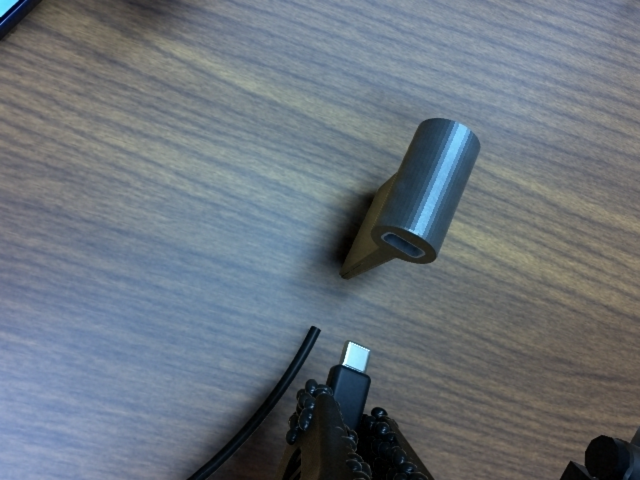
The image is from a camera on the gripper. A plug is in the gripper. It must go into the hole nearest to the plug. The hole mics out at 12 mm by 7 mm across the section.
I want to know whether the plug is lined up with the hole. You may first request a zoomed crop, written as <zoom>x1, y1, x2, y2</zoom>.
<zoom>240, 210, 490, 460</zoom>
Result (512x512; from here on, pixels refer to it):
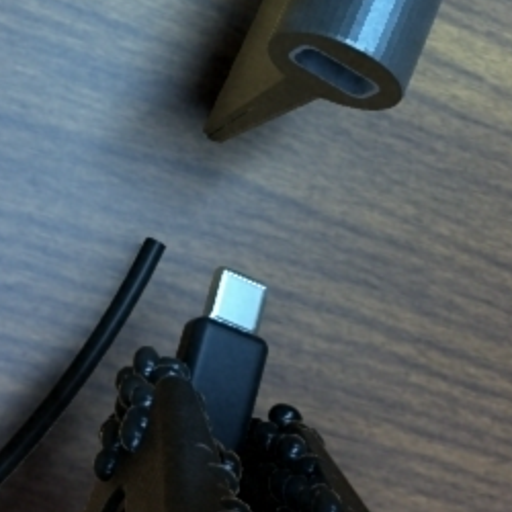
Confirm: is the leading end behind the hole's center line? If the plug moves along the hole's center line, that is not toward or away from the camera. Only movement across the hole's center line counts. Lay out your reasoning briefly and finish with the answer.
Leading end at x=243, y=274, hole at x=333, y=72
Gap along the axis ≈ 33.7 mm
Pushed straight in, it lands at x=333, y=66
Its miss has a component of 5.2 px toward the viewer
Scale that way ≈ 2.89 px/mm
Offset = 5.2 / 2.89 = 1.8 mm
=> no
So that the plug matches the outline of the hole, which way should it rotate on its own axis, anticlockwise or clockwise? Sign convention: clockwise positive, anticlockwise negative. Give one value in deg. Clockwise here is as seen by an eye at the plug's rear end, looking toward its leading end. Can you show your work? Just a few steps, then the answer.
Across its leading end, its midline runs from x=217, y=263 to x=269, y=285
Matched to the hole, that would run from x=216, y=264 to x=270, y=285
So it's rolled about 2° clockwise
=> -2
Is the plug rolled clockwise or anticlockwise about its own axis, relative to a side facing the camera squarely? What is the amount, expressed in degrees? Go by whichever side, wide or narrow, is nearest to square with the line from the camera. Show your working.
Across its leading end, its midline runs from x=217, y=263 to x=269, y=285
Square to the camera, that would run from x=214, y=266 to x=273, y=283
So it's rolled about 22° clockwise
=> clockwise, 22°
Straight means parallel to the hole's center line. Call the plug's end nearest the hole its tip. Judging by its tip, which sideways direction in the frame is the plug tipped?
Left
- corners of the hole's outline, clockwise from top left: x=289, y=58, x=309, y=45, x=379, y=86, x=356, y=97
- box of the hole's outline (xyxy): [289, 45, 379, 97]
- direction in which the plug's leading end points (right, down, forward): [0.28, -0.86, 0.42]
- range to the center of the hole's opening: 18.9 cm
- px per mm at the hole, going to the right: 6.9
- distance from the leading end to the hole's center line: 1.8 mm
